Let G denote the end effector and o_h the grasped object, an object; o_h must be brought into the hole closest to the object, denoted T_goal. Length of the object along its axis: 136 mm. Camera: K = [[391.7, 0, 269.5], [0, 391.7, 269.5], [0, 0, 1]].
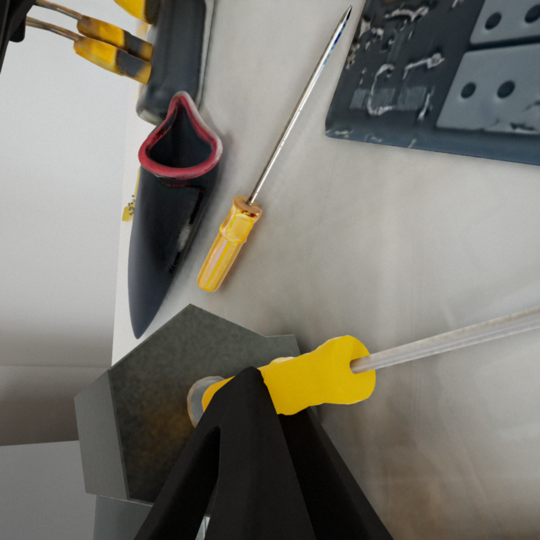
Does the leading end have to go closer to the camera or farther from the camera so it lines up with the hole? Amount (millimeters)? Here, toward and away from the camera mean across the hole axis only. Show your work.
Leading end at [216, 404], hole at [213, 404]
Gap along the axis ≈ 1.8 mm
Pushed straight in, it lands at [213, 405]
Its miss has a component of 0.0 px closer to the camera
Scale that way ≈ 3.23 px/mm
Offset = 0.0 / 3.23 = 0.0 mm
Answer: 0.0 mm
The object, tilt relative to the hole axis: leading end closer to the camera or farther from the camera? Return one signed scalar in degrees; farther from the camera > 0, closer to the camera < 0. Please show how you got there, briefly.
Leading end at [216, 404]
50 mm back along its center line: [349, 367]
If it were straight, that would be at [336, 368]
The difference has a component of 12.9 px farther from the camera
At about 3.75 px/mm, that's 12.9 / 3.75 = 3.4 mm
Its back end leans asin(3.4 / 50) = 4° that way, so its leading end points closer to the camera
Answer: -4
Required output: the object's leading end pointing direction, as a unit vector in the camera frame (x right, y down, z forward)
[-0.60, 0.38, 0.70]
